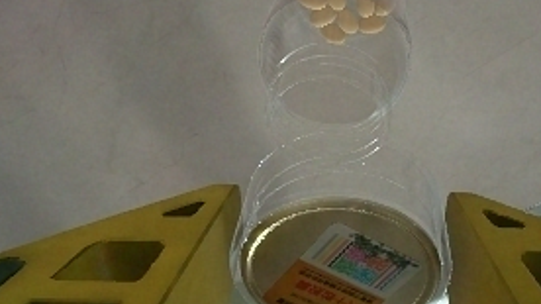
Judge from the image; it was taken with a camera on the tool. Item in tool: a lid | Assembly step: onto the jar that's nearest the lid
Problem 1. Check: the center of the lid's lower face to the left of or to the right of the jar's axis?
Right

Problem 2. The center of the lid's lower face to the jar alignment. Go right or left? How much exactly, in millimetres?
5.7 mm left

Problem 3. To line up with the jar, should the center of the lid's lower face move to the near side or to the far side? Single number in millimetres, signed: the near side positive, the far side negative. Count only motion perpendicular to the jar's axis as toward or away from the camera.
-5.7

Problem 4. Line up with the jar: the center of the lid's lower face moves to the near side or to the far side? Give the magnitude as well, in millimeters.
5.7 mm to the far side

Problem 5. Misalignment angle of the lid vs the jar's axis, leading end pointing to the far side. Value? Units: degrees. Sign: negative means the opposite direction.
2

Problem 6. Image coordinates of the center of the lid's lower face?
x=343, y=207

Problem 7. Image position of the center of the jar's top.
x=326, y=126

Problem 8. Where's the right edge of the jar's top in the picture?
x=389, y=131

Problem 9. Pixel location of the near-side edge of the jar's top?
x=330, y=72

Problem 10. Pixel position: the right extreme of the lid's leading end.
x=440, y=216

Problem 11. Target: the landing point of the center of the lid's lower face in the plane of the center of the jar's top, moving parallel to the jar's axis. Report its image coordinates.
x=349, y=110

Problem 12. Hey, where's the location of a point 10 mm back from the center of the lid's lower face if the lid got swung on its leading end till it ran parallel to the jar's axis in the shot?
x=341, y=251
